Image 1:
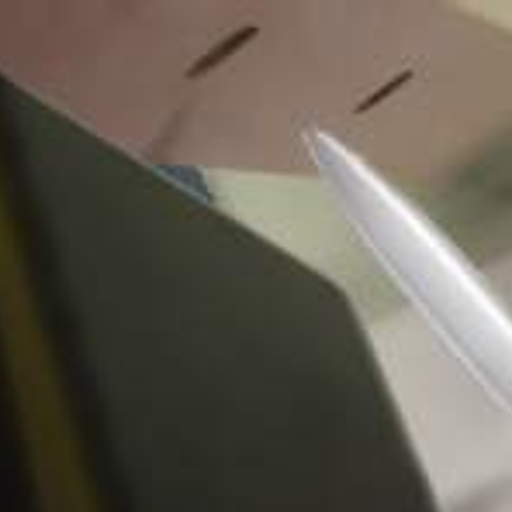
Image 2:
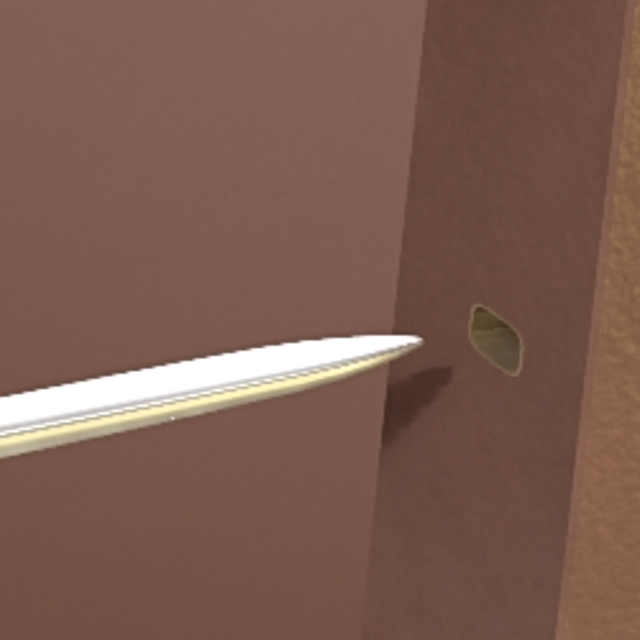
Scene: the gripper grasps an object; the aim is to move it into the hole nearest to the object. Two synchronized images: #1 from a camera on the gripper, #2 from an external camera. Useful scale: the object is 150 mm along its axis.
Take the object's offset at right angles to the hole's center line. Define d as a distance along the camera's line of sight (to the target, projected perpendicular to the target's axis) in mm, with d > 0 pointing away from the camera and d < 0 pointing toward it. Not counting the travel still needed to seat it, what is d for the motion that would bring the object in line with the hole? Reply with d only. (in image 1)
2.6
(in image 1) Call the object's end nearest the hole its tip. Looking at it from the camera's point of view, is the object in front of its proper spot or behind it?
front
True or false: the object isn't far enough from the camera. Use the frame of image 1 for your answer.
True
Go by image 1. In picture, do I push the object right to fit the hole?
No
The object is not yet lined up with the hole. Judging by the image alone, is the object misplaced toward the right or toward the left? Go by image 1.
Toward the right
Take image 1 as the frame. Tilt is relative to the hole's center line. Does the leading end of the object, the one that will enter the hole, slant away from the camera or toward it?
away
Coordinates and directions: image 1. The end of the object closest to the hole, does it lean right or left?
It leans left.
